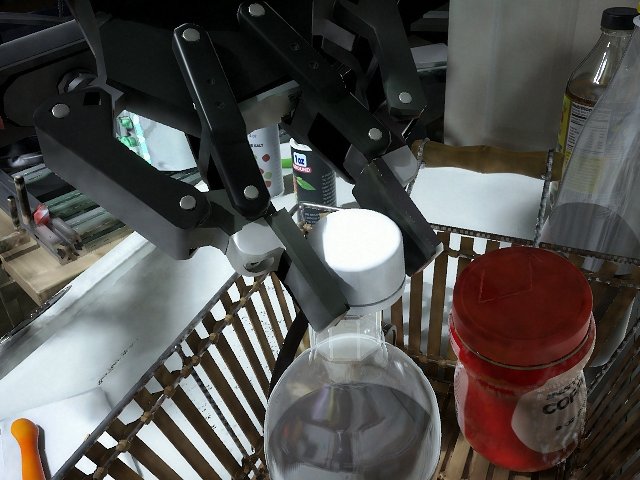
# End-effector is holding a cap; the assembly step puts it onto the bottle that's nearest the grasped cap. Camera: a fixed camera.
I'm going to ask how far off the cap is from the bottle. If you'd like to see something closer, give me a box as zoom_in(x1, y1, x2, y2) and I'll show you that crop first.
zoom_in(260, 160, 430, 330)
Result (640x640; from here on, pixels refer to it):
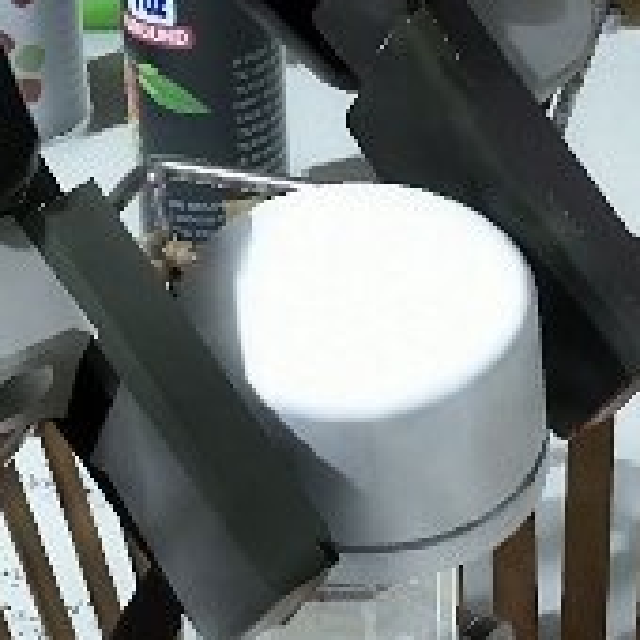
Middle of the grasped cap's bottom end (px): (370, 456)
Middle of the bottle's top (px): (319, 523)
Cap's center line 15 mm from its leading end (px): (361, 330)
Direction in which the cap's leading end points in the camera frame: [0.09, 0.76, 0.64]
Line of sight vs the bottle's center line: 52°
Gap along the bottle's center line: 6.7 mm
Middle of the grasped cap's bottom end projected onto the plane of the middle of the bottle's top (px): (372, 516)
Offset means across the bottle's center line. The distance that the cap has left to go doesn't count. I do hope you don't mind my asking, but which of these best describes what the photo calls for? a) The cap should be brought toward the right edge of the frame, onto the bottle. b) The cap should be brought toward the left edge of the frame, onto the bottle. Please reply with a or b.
b
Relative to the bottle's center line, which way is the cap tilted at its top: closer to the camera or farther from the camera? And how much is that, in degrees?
8° closer
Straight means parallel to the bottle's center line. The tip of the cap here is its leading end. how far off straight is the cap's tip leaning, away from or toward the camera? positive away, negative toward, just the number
+8°
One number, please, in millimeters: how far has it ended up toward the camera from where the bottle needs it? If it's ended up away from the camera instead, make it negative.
-0.8 mm
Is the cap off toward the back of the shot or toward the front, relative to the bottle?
Toward the back
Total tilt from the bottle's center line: 8°
